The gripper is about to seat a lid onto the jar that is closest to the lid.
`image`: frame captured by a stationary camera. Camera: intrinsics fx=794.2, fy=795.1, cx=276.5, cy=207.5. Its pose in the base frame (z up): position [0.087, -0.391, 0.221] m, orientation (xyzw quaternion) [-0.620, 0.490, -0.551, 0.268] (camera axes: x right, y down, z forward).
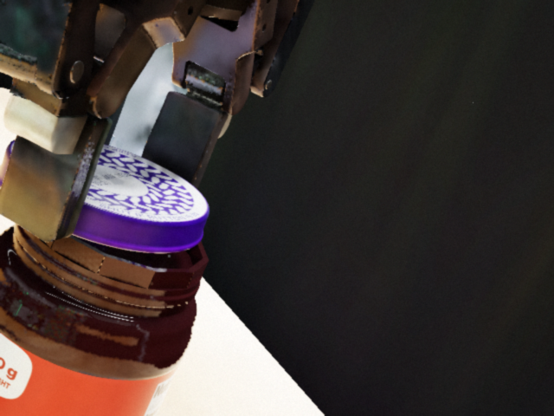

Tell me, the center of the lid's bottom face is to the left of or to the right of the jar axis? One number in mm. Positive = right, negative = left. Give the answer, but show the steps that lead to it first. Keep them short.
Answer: Leading end at [103, 203], jar at [122, 223]
Gap along the axis ≈ 3.5 mm
Pushed straight on, it lands at [99, 212]
Its miss has a component of 25.7 px left
Scale that way ≈ 3.22 px/mm
Offset = 25.7 / 3.22 = 8.0 mm
Answer: -8.0

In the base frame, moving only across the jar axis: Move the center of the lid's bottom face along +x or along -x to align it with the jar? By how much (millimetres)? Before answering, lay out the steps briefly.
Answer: Move right ≈ 8.0 mm, along [-0.03, -1.00, 0.00]
Move to the far side ≈ -1.3 mm, along [1.00, -0.03, 0.00]
x: 8.0 × -0.03 + -1.3 × 1.0 = -1.5 mm
Answer: -x, 1.5 mm

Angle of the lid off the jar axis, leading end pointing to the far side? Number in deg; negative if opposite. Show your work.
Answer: If it were straight, the lid would be seen about 71° from end-on
It's seen about 70° from end-on
Its upper end leans 71 - 70 = 1° to the near side, so its leading end points to the far side
Answer: 1

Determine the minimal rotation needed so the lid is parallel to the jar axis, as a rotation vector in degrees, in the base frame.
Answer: [4, 1, 0]

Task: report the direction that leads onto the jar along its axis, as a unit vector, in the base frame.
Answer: [0.00, 0.00, -1.00]

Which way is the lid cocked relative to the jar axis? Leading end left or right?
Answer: right

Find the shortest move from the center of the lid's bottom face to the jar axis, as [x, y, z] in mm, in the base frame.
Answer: [-1.5, -7.9, 0.0]
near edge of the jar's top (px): [109, 257]
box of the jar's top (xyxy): [31, 179, 208, 272]
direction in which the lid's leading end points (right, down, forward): [-0.36, 0.89, 0.27]
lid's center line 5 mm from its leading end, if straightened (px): [109, 189]
